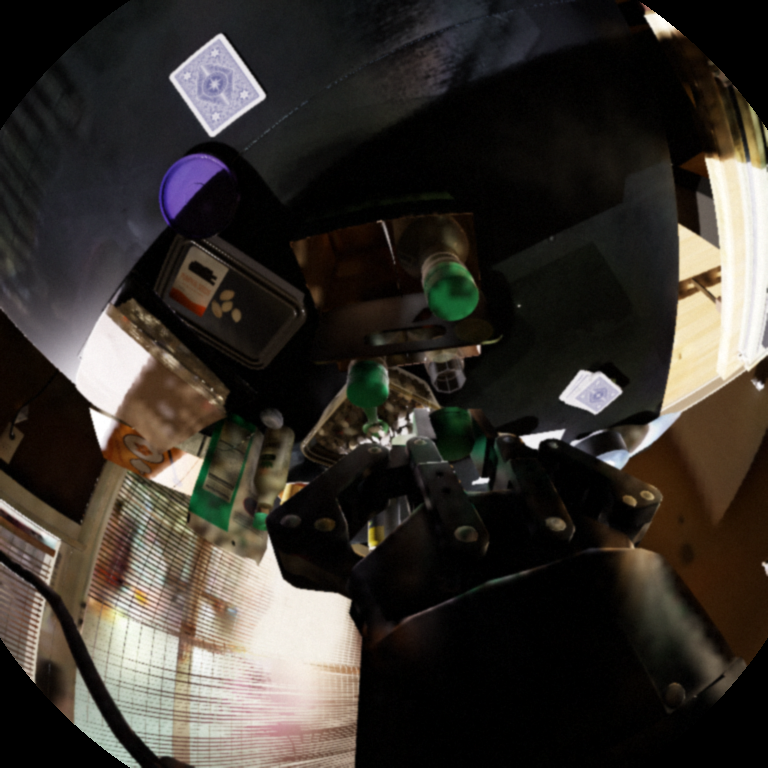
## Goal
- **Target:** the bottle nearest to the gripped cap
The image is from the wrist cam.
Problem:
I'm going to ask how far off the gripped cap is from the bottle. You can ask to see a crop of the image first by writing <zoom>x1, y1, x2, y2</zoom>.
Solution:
<zoom>380, 340, 530, 490</zoom>
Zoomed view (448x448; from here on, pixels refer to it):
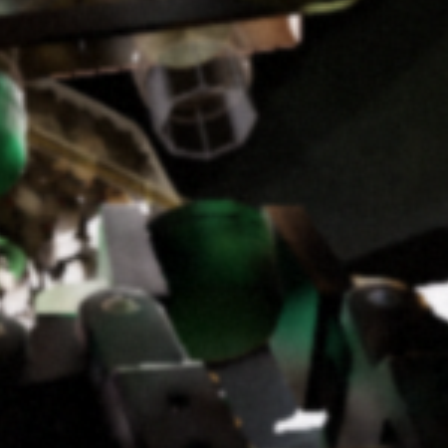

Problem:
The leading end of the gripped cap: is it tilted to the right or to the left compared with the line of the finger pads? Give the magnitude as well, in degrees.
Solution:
0 deg

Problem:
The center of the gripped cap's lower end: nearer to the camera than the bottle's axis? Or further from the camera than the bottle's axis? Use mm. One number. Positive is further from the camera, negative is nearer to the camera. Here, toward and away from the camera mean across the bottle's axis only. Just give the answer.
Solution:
1.4

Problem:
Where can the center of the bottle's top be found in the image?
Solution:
[204, 123]

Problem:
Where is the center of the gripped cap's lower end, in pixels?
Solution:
[202, 244]

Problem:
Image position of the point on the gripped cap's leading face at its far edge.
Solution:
[211, 282]

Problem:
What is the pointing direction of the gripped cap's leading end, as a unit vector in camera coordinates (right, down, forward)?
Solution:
[0.01, -0.71, 0.70]

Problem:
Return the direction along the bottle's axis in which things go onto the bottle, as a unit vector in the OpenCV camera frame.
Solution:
[-0.02, -0.70, 0.71]

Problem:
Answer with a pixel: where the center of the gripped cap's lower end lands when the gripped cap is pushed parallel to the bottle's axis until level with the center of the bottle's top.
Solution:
[181, 133]
